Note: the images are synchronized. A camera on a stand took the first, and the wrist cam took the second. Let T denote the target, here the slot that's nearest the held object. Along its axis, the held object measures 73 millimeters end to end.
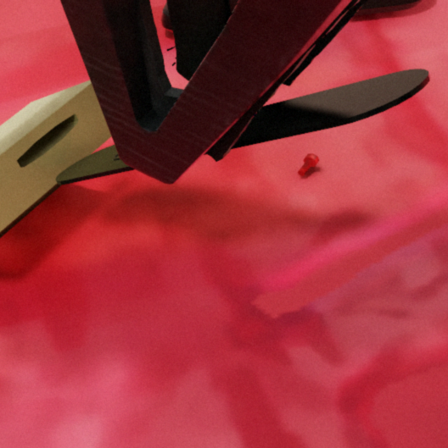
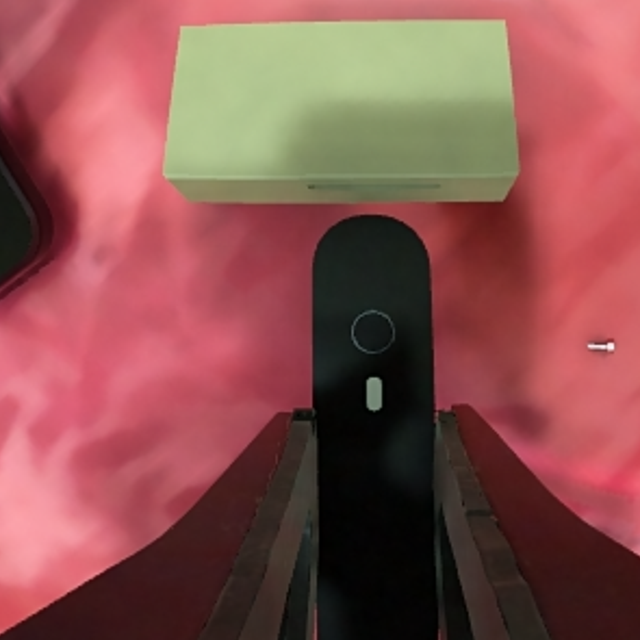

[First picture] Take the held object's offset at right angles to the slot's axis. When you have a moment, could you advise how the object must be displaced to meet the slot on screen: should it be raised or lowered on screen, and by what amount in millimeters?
Raised, 6.7 mm
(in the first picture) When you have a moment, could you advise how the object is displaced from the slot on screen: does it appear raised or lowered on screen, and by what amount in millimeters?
Lowered, 6.7 mm
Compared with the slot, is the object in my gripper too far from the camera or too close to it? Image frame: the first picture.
It's too far from the camera.
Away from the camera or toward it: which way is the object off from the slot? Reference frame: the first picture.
away
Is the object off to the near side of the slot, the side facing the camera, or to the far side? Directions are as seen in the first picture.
far
